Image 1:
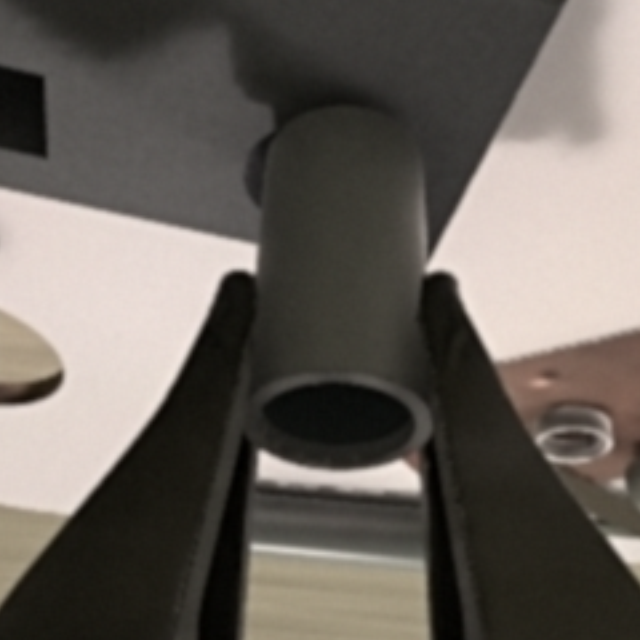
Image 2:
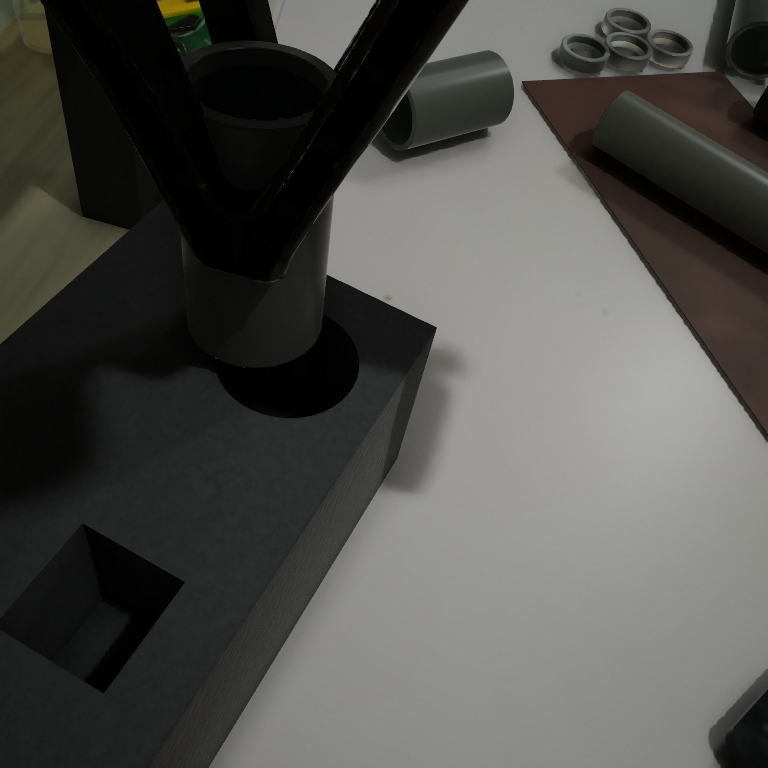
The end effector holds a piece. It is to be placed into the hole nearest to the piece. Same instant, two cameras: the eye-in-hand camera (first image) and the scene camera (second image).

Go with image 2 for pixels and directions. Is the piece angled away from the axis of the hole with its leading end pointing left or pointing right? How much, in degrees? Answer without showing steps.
Right, 1°

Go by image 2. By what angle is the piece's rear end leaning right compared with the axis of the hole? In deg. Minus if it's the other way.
-1

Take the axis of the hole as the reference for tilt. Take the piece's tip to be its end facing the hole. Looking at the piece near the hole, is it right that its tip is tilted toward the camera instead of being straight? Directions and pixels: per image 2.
Yes

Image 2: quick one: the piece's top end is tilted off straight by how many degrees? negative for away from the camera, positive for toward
-4°

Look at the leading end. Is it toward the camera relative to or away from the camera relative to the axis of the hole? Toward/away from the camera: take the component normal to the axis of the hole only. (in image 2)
Away

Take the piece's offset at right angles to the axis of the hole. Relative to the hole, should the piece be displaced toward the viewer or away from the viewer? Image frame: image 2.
Toward the viewer

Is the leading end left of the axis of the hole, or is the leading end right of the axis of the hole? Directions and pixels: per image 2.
Left

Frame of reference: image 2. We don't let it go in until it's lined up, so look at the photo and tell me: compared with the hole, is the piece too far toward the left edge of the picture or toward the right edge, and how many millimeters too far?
Toward the left edge, 6.7 mm
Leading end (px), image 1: [344, 166]
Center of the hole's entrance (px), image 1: [321, 183]
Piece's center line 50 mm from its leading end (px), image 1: [336, 424]
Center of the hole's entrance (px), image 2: [287, 358]
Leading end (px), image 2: [255, 320]
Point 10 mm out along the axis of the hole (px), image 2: [290, 325]
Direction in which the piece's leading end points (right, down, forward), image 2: [-0.12, 0.66, 0.74]
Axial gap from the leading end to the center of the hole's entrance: 3.5 mm
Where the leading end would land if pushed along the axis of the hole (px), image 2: [255, 331]
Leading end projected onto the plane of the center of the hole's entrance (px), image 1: [346, 151]
